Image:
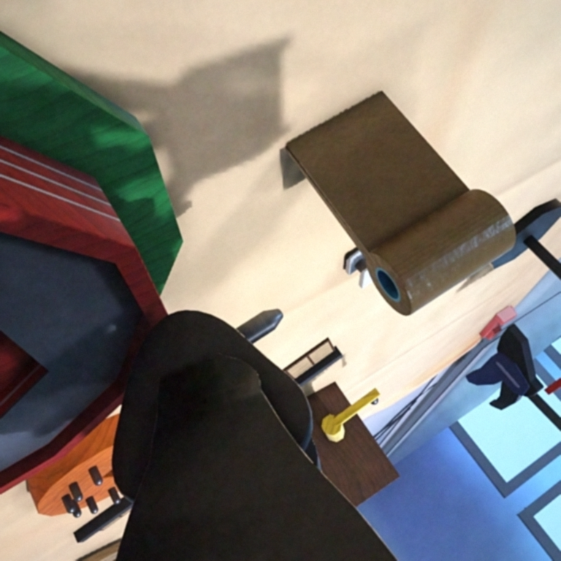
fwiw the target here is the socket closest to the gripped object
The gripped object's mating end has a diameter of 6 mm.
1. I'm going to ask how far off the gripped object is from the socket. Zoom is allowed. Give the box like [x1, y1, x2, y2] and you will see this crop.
[220, 180, 430, 390]
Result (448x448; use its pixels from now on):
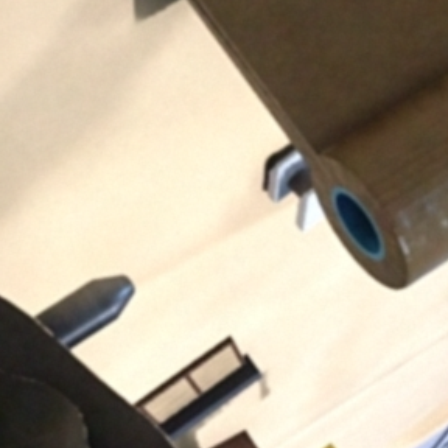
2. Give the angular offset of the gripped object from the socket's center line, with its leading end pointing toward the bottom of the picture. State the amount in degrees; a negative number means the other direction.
-1.0
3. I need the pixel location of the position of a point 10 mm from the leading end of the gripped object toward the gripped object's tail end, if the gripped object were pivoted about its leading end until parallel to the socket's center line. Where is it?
(63, 324)
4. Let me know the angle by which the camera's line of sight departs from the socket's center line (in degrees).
70.5
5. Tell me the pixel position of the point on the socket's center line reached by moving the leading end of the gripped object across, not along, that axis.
(163, 347)
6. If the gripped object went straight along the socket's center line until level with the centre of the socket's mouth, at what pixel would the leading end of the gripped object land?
(332, 157)
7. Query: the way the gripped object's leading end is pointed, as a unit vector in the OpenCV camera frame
[0.83, -0.52, 0.21]
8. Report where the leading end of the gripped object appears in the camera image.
(130, 282)
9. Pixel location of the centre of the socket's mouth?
(357, 223)
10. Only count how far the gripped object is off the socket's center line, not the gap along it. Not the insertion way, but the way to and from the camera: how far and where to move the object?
6 mm farther from the camera
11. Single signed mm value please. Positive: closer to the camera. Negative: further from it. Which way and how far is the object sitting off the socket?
6
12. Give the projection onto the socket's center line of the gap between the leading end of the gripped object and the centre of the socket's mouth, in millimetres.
32
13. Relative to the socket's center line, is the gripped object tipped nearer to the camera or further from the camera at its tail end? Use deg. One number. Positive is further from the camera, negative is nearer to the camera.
-1.4
